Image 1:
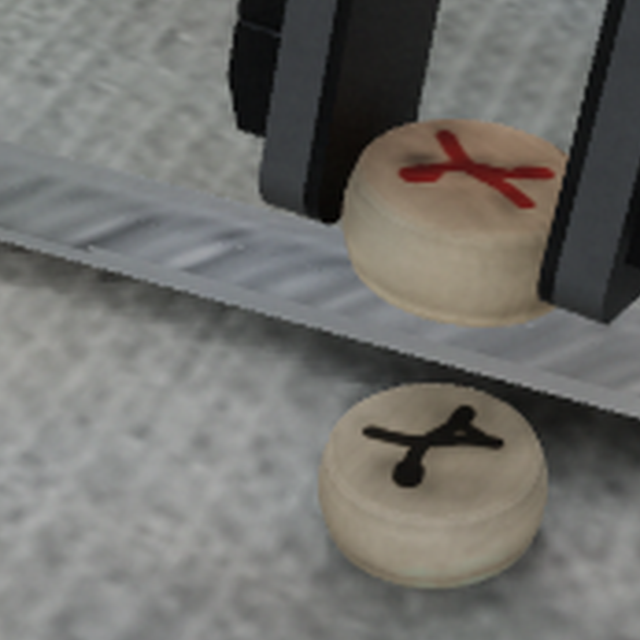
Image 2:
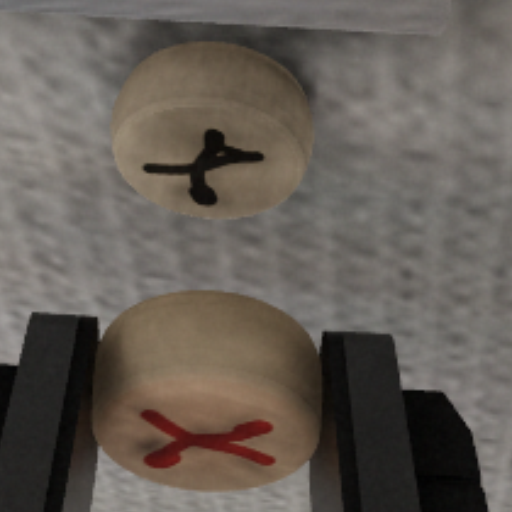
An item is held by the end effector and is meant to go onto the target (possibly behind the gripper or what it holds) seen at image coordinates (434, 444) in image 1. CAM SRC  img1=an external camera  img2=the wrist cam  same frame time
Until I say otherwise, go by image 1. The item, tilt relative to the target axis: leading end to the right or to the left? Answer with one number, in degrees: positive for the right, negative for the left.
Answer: -5

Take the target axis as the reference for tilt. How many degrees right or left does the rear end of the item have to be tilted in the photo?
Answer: 5° left.

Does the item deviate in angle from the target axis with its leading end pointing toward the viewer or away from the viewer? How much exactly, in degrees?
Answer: Toward, 3°

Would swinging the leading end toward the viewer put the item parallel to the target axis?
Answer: No
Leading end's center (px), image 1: (462, 267)
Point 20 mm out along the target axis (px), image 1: (438, 294)
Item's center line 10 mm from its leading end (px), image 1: (475, 182)
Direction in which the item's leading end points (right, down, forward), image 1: [-0.13, 0.82, 0.56]
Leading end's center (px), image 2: (208, 348)
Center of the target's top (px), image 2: (206, 168)
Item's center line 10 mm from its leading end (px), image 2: (204, 431)
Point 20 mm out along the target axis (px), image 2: (187, 310)
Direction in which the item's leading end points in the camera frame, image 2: [0.07, -0.69, 0.72]
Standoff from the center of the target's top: 24.3 mm
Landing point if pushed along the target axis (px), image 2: (229, 171)
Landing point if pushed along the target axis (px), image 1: (456, 452)

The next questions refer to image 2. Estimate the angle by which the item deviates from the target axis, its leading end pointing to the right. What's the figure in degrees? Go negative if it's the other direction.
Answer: -3

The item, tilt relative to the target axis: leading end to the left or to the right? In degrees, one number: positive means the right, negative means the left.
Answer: -3
